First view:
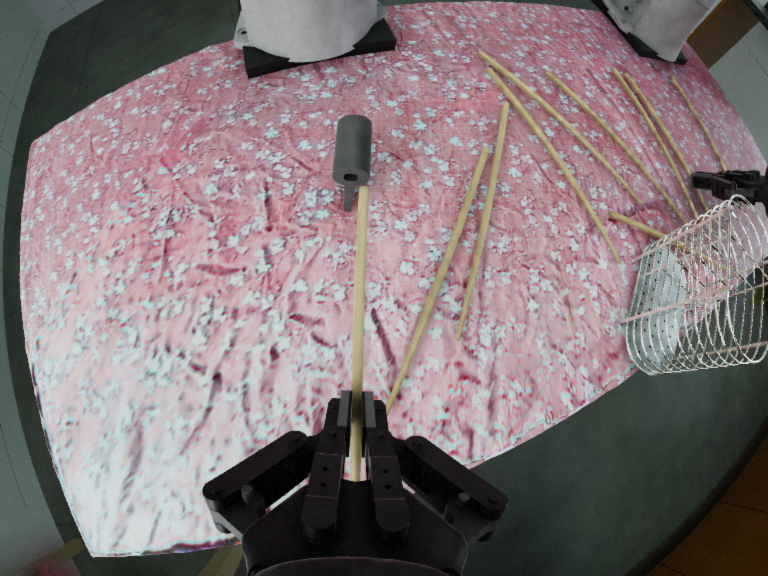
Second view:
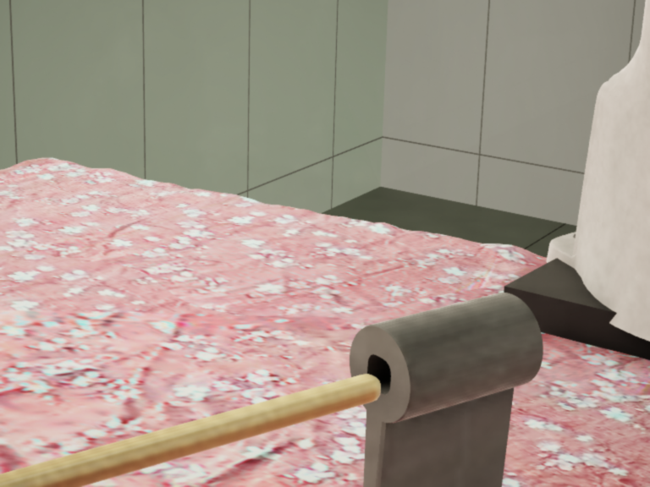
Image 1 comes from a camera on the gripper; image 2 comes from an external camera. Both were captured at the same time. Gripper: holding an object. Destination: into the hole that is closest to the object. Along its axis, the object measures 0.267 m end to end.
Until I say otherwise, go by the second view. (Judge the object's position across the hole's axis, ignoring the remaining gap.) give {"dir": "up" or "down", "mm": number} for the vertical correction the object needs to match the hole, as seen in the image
{"dir": "up", "mm": 2.6}
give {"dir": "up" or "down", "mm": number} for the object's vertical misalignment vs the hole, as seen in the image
{"dir": "down", "mm": 2.6}
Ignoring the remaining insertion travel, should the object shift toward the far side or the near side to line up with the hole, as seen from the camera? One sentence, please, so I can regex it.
It should shift toward the far side.
